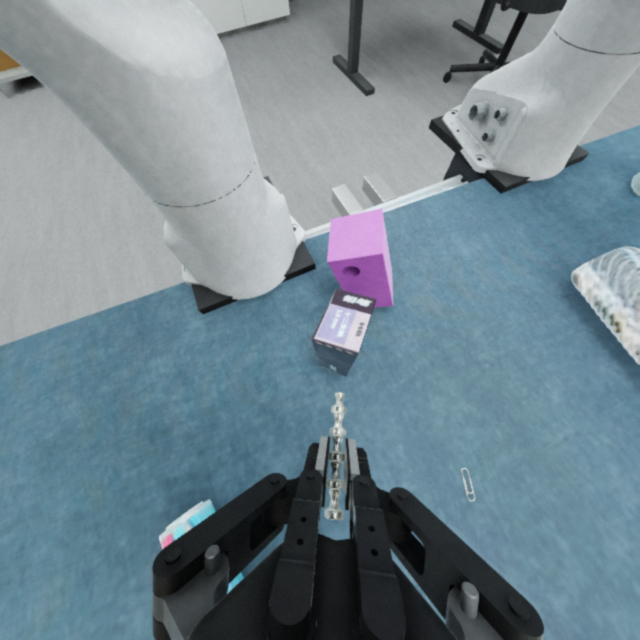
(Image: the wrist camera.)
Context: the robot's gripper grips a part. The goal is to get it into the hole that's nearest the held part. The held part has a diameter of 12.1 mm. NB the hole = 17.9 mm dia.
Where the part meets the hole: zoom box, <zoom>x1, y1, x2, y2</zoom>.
<zoom>210, 240, 520, 550</zoom>
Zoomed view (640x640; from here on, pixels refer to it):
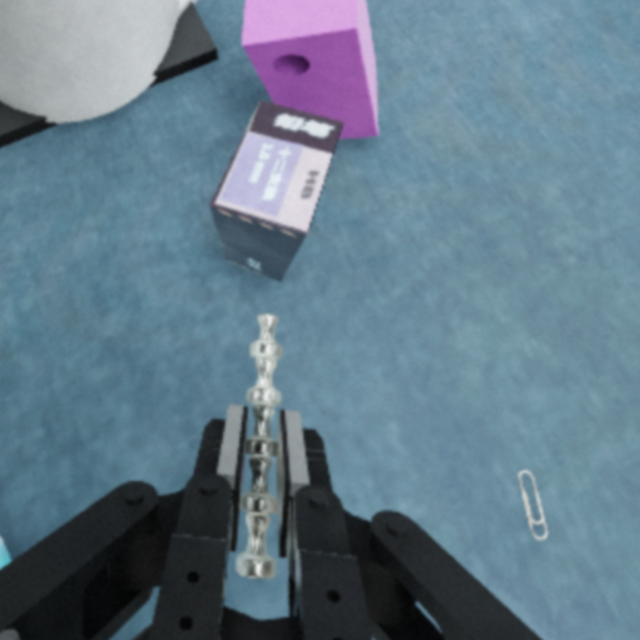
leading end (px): [268, 314]
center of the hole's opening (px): [291, 65]
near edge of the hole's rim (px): [291, 54]
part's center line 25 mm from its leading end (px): [264, 384]
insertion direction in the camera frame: [0.08, -0.92, 0.38]
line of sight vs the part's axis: 75.1°
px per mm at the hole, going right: 2.1
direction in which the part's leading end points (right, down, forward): [0.09, -0.85, 0.52]
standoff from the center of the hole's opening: 118 mm
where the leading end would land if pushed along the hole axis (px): [281, 58]
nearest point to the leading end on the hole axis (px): [280, 317]
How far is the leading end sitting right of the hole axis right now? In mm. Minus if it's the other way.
-5
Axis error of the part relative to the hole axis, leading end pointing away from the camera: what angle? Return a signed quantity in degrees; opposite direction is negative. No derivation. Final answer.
9.1
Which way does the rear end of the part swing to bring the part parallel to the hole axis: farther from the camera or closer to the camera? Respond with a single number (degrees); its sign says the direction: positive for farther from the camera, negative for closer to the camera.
9.1
